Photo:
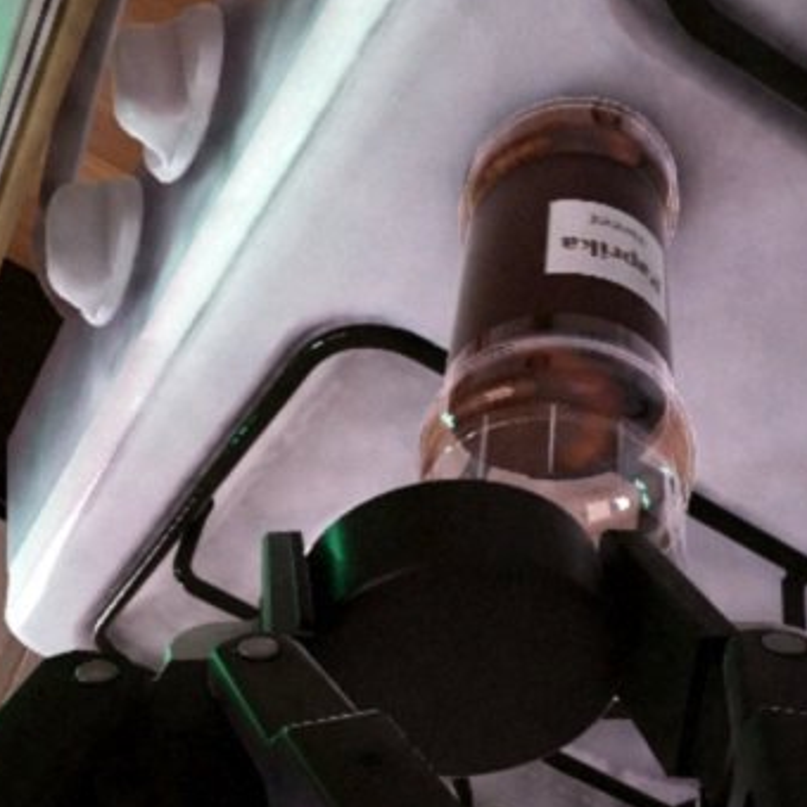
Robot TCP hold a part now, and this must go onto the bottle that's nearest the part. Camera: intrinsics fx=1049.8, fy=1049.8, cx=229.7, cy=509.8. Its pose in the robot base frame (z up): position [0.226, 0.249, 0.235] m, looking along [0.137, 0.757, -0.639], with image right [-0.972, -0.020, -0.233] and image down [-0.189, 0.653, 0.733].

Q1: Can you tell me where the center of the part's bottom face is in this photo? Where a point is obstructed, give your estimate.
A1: (445, 596)

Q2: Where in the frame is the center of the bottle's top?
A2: (545, 560)

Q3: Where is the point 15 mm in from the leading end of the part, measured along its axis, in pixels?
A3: (456, 664)

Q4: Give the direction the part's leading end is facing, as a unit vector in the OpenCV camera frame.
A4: [0.04, -0.64, 0.77]

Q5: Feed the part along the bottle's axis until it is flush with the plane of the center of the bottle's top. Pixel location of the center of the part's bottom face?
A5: (451, 547)

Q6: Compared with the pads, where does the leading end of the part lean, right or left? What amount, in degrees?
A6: right, 2.0°

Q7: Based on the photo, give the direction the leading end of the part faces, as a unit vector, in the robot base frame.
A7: [0.19, 0.16, -0.97]

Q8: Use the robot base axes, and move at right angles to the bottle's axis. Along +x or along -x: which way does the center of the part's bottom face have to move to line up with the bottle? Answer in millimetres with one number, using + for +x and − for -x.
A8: -15.6

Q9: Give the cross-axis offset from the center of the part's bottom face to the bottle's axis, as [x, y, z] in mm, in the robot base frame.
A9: [-15.6, -1.4, 0.0]

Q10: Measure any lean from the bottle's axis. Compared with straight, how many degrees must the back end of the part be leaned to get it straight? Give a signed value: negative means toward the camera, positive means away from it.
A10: +7.9°

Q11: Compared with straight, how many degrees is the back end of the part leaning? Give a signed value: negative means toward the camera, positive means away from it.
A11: -7.9°

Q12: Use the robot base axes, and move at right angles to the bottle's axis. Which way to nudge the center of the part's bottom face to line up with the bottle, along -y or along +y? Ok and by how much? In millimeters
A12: -y, 1.4 mm

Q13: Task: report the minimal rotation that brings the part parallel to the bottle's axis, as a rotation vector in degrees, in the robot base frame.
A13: [-9, 11, 0]
